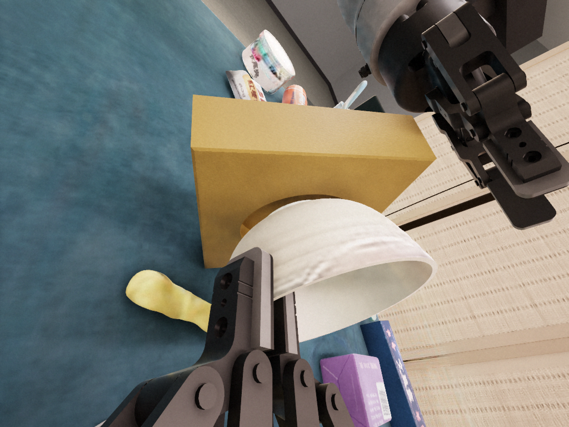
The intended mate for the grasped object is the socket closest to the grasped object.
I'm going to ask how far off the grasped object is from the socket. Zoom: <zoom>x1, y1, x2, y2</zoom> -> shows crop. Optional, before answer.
<zoom>150, 100, 440, 390</zoom>
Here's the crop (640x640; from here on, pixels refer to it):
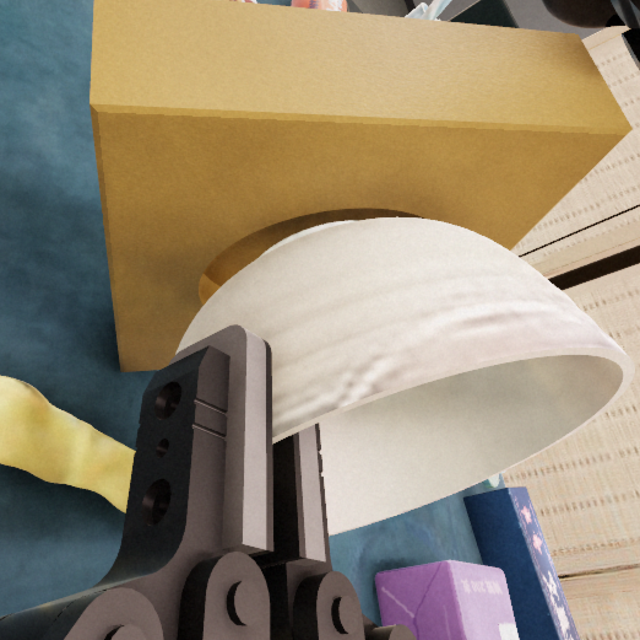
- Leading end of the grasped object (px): [321, 276]
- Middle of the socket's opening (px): [326, 281]
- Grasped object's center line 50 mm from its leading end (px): [380, 434]
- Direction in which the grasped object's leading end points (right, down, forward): [-0.28, -0.78, 0.57]
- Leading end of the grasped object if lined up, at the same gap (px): [329, 298]
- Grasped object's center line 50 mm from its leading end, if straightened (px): [353, 445]
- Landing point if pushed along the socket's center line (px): [317, 257]
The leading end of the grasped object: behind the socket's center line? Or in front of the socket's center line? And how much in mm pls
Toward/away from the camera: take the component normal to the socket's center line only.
In front, 17.5 mm
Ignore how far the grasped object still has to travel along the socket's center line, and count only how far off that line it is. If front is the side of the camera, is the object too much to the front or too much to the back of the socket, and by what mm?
Too much to the front, 17.5 mm.
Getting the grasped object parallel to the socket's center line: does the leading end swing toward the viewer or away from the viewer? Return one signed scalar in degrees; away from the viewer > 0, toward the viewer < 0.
-5.0
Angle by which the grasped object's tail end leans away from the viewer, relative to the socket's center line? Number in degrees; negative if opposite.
-5.0
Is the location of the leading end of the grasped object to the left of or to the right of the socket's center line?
Left
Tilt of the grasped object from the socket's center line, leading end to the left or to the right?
Left
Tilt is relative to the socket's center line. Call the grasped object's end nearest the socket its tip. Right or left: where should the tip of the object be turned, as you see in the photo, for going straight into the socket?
right
